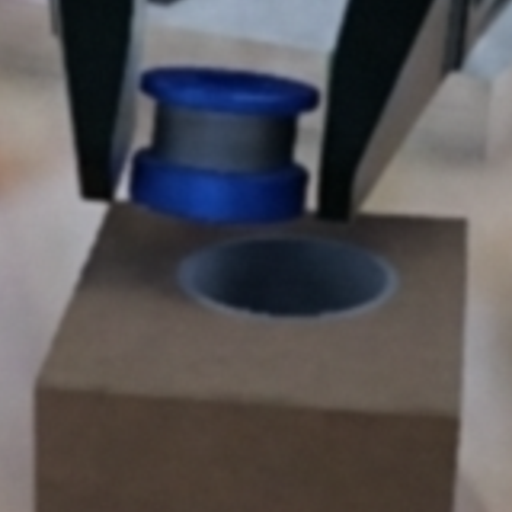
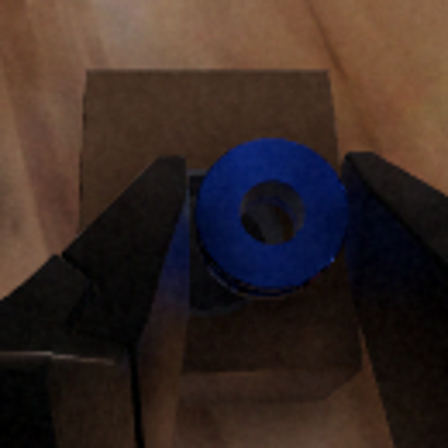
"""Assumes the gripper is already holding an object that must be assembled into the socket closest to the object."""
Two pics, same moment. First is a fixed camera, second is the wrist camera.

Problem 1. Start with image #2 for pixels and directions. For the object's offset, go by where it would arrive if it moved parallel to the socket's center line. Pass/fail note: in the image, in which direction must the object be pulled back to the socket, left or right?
Left

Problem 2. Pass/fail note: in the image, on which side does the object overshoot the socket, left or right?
Right

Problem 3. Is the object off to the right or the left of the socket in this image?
The right

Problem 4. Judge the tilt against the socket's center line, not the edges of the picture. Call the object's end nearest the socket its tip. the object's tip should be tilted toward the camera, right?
yes
